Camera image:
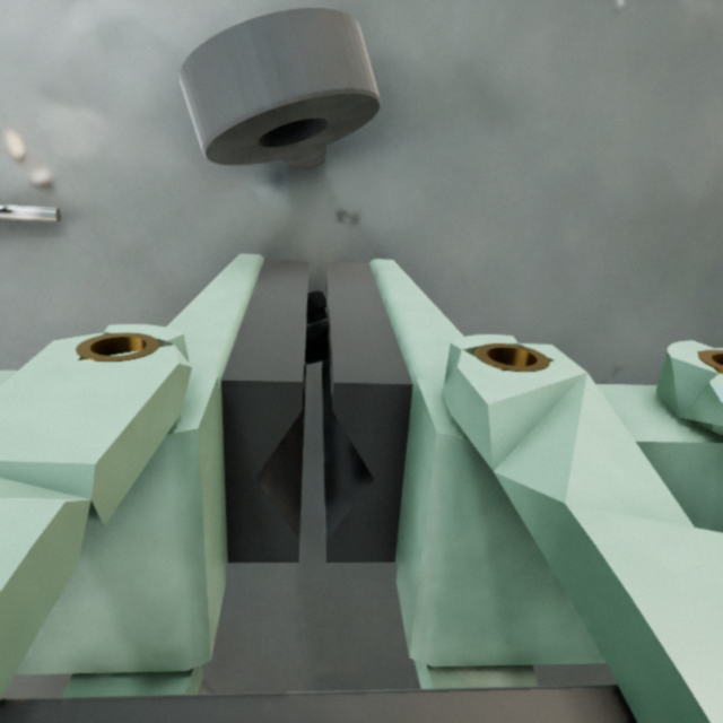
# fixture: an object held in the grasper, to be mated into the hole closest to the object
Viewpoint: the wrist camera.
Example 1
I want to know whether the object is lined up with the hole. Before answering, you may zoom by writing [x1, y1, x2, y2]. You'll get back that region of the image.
[10, 0, 430, 420]
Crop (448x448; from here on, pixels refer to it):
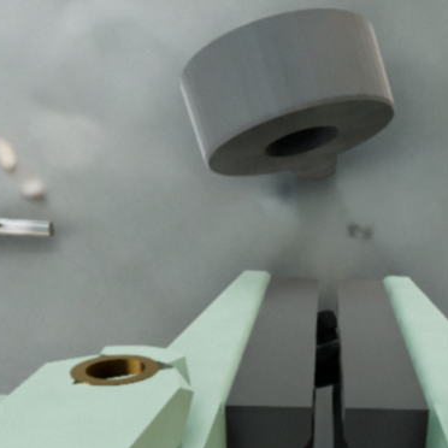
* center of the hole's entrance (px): (302, 142)
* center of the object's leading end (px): (317, 312)
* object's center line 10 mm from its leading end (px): (336, 372)
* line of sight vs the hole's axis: 75°
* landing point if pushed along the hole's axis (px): (268, 155)
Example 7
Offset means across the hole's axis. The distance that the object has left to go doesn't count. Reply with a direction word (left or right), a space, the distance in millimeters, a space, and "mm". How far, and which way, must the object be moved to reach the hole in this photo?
right 5.4 mm
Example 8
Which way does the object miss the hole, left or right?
left
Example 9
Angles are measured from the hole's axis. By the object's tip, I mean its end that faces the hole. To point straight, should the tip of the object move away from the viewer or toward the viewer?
toward
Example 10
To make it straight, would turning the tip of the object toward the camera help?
Yes
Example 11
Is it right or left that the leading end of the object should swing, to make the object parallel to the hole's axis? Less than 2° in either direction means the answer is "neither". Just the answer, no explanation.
neither
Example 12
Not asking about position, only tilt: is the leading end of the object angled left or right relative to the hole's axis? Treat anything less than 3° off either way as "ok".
ok
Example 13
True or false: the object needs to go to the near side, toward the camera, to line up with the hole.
True
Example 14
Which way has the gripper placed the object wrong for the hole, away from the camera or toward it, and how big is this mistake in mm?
Away from the camera, 1.7 mm.
